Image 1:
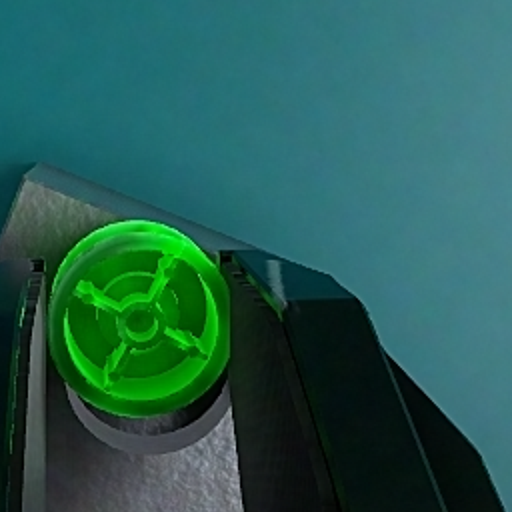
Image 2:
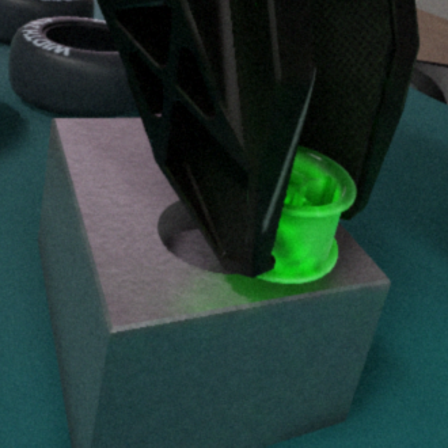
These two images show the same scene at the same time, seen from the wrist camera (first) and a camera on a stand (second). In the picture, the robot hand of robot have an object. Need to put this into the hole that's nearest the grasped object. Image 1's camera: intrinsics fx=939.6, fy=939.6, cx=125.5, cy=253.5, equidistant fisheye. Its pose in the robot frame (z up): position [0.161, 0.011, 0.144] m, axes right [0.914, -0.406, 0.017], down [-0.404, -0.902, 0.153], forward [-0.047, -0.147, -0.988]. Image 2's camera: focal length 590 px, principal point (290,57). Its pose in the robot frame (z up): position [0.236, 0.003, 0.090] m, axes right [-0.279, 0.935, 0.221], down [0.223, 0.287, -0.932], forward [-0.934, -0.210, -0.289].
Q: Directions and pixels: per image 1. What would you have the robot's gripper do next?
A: Shift the object 2.1 mm to the right and 9.5 mm toward the bottom of the picture. Then guide it straight in.
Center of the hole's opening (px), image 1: (151,374)
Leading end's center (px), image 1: (135,305)
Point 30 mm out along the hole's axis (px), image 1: (165,462)
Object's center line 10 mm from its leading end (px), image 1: (140,322)
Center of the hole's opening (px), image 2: (222,230)
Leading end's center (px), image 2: (275,240)
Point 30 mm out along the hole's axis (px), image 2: (258,66)
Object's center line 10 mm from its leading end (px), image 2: (289,187)
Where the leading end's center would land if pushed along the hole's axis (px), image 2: (271,257)
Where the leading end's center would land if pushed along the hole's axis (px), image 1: (135,299)
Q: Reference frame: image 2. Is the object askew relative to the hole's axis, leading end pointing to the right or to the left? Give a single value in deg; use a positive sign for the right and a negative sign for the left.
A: 0.0
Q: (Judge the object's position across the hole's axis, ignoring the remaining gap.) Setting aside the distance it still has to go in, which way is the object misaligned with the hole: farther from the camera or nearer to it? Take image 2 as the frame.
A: Nearer
